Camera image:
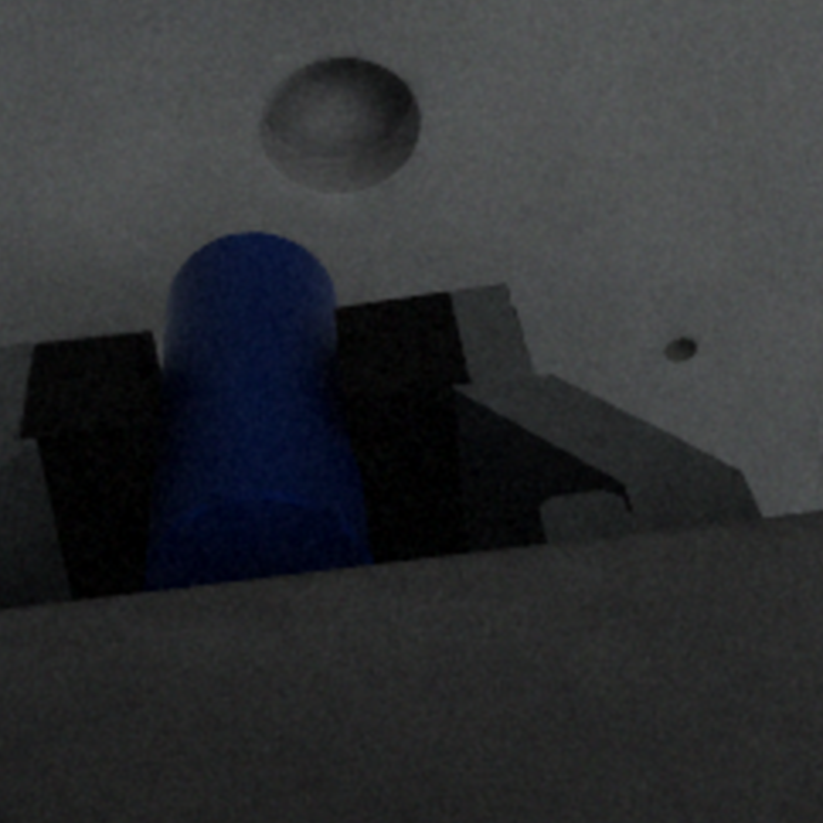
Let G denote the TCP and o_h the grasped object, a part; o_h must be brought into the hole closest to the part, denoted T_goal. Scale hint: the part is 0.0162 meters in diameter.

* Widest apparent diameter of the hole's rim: 160 px
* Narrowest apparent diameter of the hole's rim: 133 px
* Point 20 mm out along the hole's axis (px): (354, 238)
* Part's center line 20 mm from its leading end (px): (255, 406)
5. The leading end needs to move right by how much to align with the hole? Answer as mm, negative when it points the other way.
10.5
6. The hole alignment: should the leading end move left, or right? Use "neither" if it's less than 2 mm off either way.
Right
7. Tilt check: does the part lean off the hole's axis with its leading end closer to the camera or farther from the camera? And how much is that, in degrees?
14.6° farther
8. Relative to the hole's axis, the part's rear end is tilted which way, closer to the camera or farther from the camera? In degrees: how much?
14.6° closer
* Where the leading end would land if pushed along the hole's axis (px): (242, 131)
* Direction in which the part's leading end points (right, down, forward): [-0.03, -0.40, 0.91]
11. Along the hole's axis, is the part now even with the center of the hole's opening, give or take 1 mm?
No
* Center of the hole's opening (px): (340, 128)
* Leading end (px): (252, 310)
